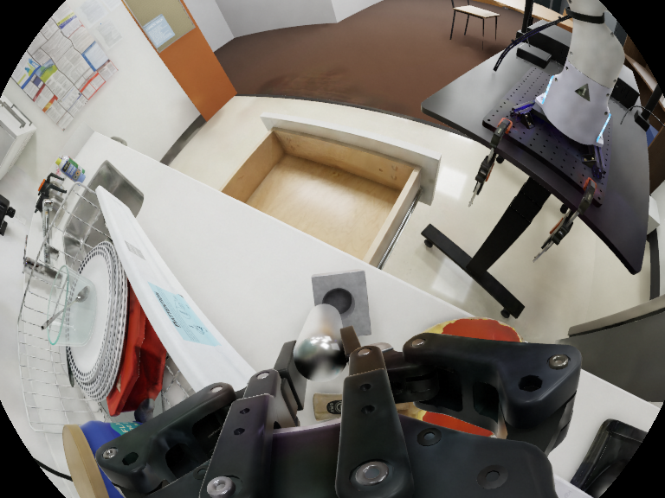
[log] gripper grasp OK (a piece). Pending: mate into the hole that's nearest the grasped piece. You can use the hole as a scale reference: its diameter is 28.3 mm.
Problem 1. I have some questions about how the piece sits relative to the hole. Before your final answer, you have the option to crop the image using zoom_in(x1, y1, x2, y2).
zoom_in(290, 280, 390, 380)
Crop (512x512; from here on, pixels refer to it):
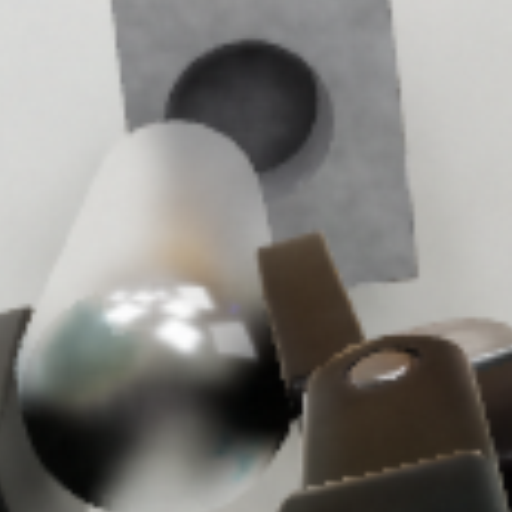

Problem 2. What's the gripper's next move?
Move the piece 12.1 mm right and 9.3 mm up in the image. Then guide it straight in.

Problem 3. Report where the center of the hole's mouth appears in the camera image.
(249, 124)

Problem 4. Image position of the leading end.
(177, 200)

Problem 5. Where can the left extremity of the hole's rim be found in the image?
(163, 124)

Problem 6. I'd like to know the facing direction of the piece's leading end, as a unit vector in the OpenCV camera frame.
[-0.01, 0.07, 1.00]

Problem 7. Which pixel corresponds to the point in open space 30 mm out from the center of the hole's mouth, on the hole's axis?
(261, 159)

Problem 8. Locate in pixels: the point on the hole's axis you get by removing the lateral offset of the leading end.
(255, 141)

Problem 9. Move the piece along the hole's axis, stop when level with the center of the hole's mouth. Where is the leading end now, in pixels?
(176, 178)
